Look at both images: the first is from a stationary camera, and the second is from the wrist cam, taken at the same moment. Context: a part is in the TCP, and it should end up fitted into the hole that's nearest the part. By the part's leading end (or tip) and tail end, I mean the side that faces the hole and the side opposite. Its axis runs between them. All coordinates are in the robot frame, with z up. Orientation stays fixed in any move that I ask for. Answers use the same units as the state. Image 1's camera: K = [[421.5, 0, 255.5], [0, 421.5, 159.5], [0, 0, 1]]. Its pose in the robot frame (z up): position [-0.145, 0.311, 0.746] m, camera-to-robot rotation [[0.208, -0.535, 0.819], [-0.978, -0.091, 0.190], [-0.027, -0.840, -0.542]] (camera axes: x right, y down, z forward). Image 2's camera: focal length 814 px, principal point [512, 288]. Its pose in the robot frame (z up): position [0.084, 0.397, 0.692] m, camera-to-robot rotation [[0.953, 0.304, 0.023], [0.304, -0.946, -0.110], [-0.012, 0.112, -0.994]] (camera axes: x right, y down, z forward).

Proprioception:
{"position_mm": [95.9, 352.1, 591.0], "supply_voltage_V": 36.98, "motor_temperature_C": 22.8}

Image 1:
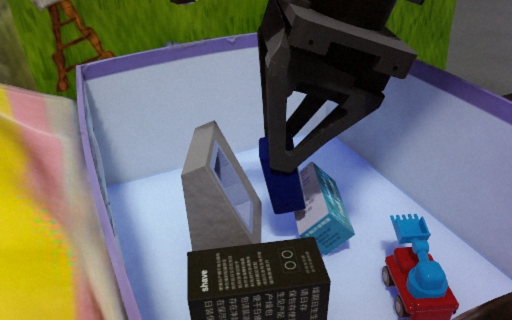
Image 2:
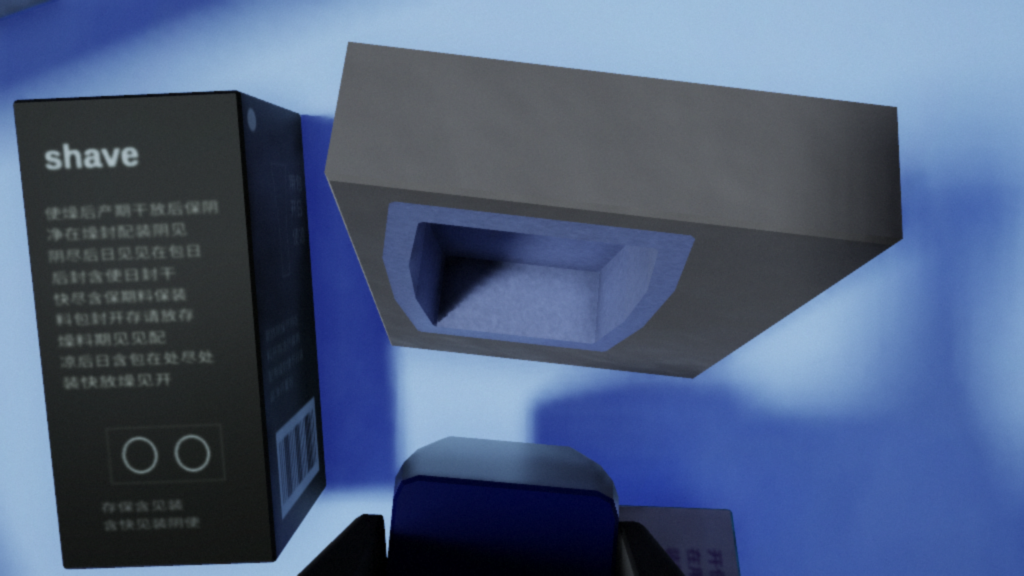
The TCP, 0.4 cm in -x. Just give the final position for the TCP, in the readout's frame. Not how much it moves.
[91.9, 352.1, 591.0]
